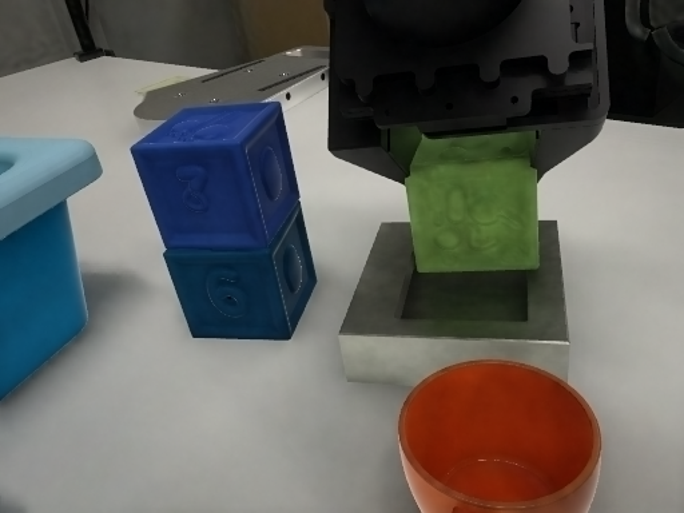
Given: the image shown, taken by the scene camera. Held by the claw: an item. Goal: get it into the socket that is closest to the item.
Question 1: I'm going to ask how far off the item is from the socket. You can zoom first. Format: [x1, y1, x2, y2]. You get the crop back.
[360, 100, 620, 360]
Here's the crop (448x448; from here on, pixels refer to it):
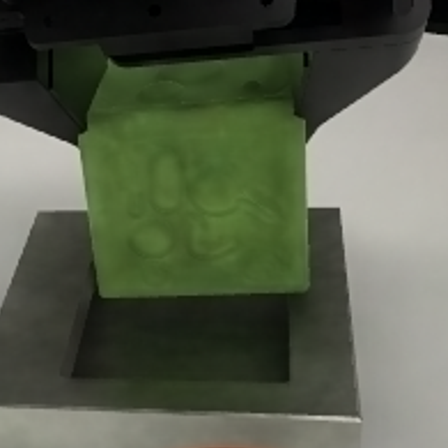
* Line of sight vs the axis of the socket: 55.8°

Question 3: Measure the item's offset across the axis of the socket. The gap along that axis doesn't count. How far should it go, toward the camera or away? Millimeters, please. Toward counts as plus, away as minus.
+28.7 mm

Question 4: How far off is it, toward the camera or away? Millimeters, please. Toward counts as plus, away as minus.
-28.7 mm
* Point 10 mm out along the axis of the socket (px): (177, 283)
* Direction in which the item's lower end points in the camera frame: [0.18, 0.85, 0.50]
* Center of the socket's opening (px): (179, 315)
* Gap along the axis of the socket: 4.2 mm
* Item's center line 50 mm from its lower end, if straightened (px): (199, 77)
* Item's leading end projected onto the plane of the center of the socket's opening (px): (206, 257)

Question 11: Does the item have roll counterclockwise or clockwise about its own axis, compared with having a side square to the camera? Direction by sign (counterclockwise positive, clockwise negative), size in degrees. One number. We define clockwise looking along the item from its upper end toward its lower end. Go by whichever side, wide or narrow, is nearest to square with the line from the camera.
-4.6
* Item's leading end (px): (206, 244)
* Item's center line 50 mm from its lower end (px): (193, 78)
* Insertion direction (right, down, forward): [0.15, 0.85, 0.51]

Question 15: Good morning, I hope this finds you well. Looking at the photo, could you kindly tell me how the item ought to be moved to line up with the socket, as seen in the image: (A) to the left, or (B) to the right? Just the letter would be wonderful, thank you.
A

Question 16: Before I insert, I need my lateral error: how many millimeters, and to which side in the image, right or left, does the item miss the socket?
7.9 mm, right
